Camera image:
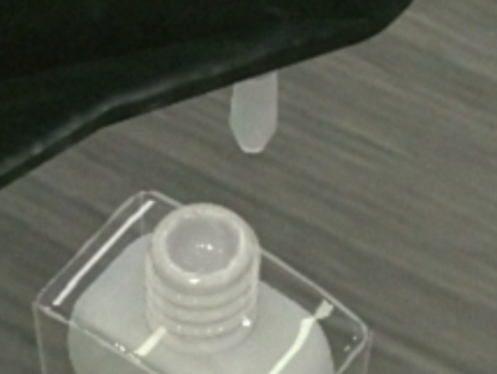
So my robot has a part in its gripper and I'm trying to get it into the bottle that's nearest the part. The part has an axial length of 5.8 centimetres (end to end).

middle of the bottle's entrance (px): (202,242)
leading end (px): (251,144)
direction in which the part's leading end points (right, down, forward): [0.04, 0.55, 0.84]
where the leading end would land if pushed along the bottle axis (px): (245,256)
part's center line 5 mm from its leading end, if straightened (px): (253,110)
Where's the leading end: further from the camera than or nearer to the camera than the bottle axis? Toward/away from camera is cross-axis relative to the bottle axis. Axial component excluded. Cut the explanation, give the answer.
nearer
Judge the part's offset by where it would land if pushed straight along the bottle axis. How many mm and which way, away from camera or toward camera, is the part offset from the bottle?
2 mm toward the camera.
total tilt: 0.8°
